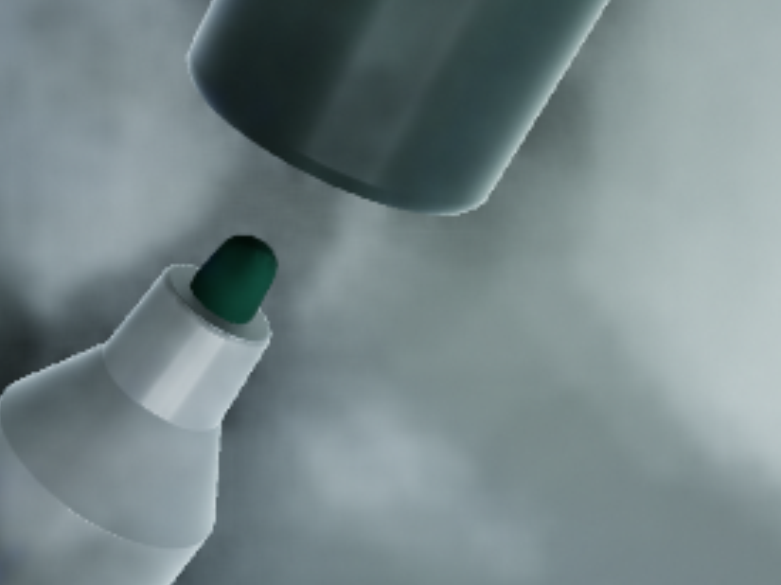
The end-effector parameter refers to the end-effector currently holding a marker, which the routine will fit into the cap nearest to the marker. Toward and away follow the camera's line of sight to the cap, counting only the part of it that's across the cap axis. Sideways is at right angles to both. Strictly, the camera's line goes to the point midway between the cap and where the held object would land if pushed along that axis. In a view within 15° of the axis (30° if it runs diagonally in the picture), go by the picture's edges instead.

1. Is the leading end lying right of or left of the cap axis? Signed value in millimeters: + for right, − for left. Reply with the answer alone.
-0.5
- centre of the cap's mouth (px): (333, 129)
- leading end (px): (261, 243)
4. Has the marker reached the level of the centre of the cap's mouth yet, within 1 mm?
no
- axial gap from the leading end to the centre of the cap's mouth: 7.0 mm
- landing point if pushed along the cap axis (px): (324, 126)
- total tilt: 7 degrees
